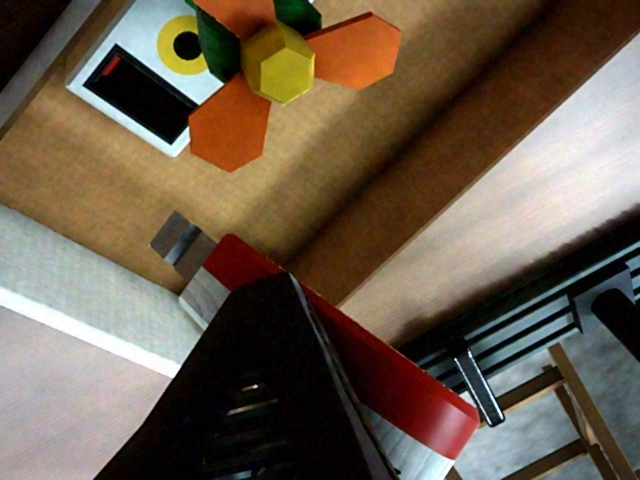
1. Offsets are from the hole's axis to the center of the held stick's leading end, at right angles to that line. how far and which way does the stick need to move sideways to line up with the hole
9 mm left

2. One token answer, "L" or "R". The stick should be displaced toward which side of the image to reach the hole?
L

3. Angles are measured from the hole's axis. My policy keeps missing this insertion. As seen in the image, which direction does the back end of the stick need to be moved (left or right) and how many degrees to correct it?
Left, 19.2 degrees

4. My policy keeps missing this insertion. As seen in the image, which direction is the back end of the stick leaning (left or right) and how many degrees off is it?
Right, 19.2 degrees

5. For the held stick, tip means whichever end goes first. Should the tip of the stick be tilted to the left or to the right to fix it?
The tip should be tilted to the right.

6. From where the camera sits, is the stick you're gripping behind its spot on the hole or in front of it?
Behind

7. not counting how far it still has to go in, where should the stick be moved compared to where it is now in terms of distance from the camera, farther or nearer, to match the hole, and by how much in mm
nearer, 17 mm

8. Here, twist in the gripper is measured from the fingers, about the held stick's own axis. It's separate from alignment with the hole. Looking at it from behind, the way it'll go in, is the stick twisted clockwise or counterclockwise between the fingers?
counterclockwise

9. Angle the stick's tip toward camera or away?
toward

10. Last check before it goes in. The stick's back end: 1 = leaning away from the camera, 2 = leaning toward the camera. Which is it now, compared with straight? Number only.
2

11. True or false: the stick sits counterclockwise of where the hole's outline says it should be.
False.

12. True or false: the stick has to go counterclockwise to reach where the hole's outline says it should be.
True.
